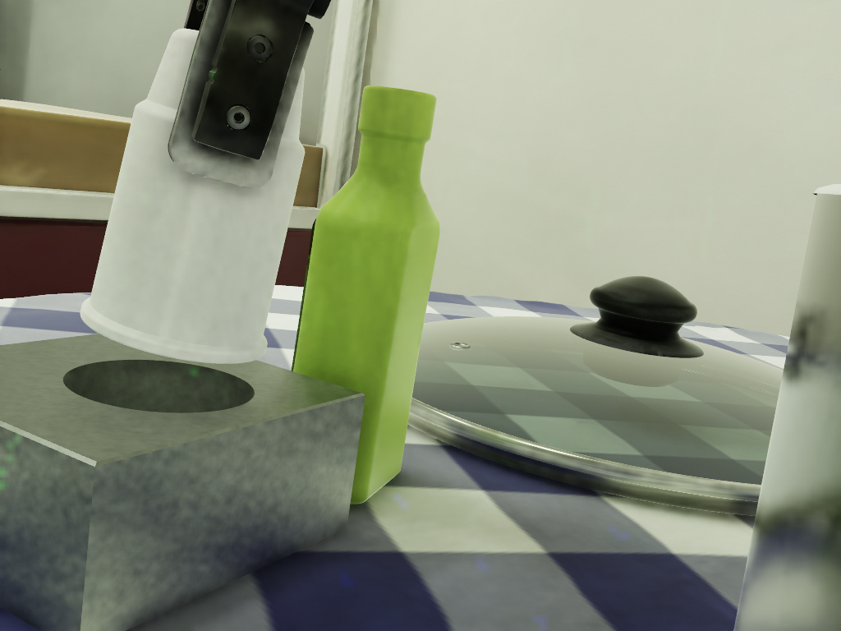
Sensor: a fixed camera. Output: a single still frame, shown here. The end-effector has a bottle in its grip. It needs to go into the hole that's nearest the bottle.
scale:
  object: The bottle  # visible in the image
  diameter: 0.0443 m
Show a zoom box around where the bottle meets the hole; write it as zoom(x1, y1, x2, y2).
zoom(0, 90, 390, 480)
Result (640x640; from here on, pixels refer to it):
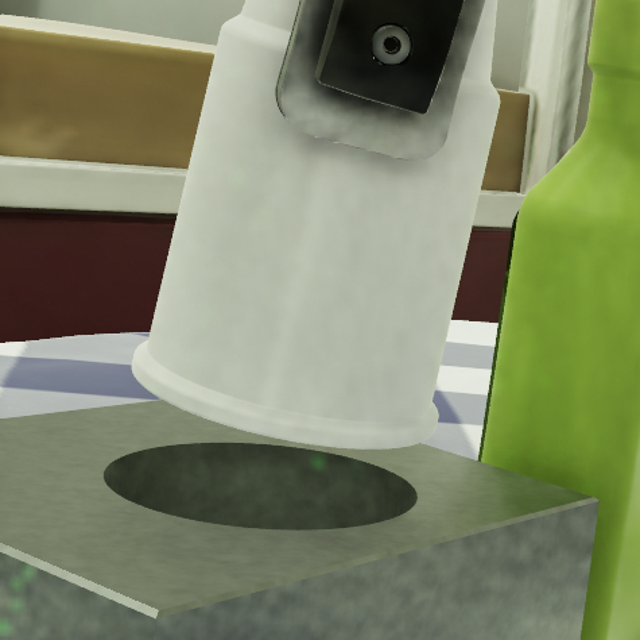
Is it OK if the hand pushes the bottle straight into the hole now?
Not yet. Swing the bottle's upper end 7° left and 3° away from the camera, pivoting on its lower end. Shift the bottle 2.0 mm left. Then guide it straight in.
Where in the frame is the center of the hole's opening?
(264, 482)
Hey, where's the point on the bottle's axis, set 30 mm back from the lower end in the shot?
(332, 200)
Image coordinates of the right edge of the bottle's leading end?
(435, 427)
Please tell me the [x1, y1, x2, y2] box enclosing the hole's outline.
[103, 442, 416, 529]
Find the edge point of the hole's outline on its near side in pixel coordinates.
(259, 528)
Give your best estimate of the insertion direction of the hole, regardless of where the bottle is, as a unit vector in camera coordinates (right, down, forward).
[-0.14, 0.97, 0.18]
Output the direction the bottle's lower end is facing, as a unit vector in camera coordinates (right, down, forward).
[-0.27, 0.95, 0.19]
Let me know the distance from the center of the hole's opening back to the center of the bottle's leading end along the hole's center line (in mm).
13.4 mm
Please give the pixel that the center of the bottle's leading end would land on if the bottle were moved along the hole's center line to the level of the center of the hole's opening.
(278, 484)
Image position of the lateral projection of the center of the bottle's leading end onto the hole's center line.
(273, 395)
